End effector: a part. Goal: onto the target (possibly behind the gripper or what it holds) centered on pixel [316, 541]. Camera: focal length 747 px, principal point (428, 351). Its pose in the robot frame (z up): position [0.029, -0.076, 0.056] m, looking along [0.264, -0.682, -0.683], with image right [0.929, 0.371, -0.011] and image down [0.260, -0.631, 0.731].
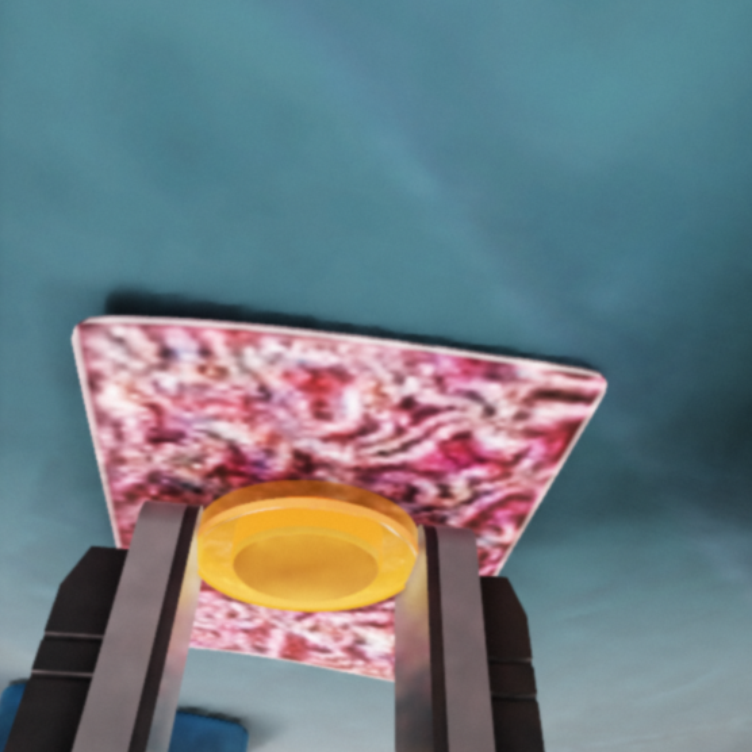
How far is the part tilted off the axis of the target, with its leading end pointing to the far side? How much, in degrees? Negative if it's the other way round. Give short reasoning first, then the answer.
If it were straight, the part would be seen about 61° from end-on
It's seen about 61° from end-on
Its tail end leans 61 - 61 = 0°
=> 0

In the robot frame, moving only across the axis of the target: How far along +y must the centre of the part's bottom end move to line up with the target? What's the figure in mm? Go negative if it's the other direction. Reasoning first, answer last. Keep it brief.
Move right ≈ 1.0 mm, along [0.98, 0.20, 0.00]
Move to the far side ≈ 8.5 mm, along [0.20, -0.98, 0.00]
y: 1.0 × 0.2 + 8.5 × -0.98 = -8.1 mm
=> -8.1

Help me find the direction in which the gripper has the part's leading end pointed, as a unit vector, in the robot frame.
[-0.04, 0.00, -1.00]

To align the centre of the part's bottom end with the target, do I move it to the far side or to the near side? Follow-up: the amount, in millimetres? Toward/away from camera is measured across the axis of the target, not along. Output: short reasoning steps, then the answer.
Leading end at (309, 533), target at (316, 541)
Gap along the axis ≈ 3.4 mm
Pushed straight on, it lands at (312, 511)
Its miss has a component of 30.1 px to the near side
Scale that way ≈ 3.56 px/mm
Offset = 30.1 / 3.56 = 8.5 mm
=> far side, 8.5 mm

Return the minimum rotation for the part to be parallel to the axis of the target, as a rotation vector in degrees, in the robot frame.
[0, -2, 0]

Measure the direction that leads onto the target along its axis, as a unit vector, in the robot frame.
[0.00, 0.00, -1.00]

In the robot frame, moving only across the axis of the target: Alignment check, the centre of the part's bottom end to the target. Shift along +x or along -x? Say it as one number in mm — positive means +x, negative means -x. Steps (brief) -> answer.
Move right ≈ 1.0 mm, along [0.98, 0.20, 0.00]
Move to the far side ≈ 8.5 mm, along [0.20, -0.98, 0.00]
x: 1.0 × 0.98 + 8.5 × 0.2 = 2.7 mm
=> +2.7

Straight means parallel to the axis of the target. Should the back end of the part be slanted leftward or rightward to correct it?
It should be slanted leftward.

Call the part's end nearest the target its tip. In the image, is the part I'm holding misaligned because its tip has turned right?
No

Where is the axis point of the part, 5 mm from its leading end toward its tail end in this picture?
(306, 568)

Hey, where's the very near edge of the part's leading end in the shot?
(317, 473)

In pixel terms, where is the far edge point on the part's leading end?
(303, 581)

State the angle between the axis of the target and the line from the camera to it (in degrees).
62 degrees

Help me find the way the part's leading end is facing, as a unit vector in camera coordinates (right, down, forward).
[-0.03, -0.74, 0.67]

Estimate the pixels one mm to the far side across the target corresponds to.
3.4

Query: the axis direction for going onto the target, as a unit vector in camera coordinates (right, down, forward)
[0.01, -0.73, 0.68]
